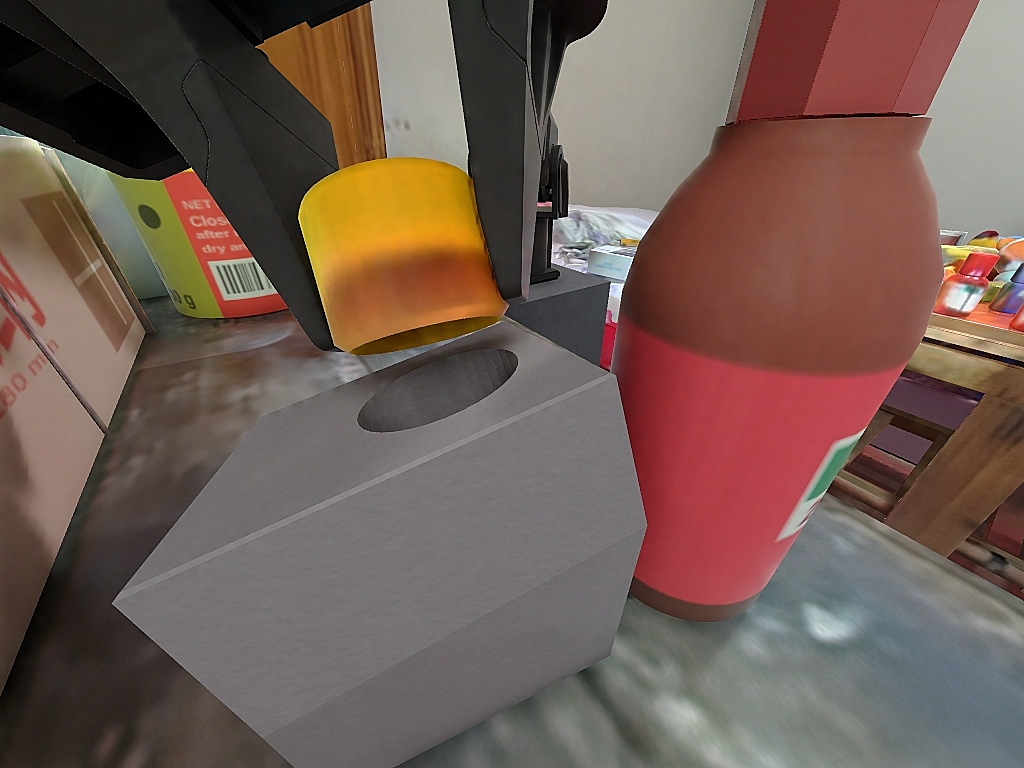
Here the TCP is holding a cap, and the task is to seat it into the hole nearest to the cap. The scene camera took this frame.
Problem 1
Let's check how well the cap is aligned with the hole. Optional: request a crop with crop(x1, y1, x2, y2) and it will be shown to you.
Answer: crop(280, 110, 670, 500)
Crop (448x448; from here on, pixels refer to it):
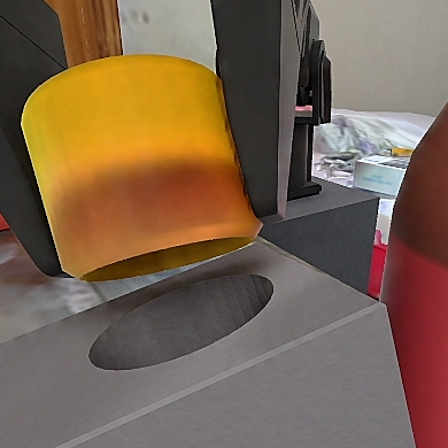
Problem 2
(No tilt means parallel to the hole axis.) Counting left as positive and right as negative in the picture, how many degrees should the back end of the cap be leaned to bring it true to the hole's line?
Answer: 8°
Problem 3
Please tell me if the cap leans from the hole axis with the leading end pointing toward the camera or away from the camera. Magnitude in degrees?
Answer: Toward, 19°
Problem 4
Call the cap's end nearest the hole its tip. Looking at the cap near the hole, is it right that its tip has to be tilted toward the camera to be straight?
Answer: No
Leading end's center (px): (170, 260)
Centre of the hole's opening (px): (182, 314)
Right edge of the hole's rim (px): (269, 279)
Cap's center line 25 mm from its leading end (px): (132, 117)
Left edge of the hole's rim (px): (88, 352)
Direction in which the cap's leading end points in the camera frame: [0.25, 0.97, 0.06]
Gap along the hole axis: 10.2 mm
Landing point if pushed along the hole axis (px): (192, 311)
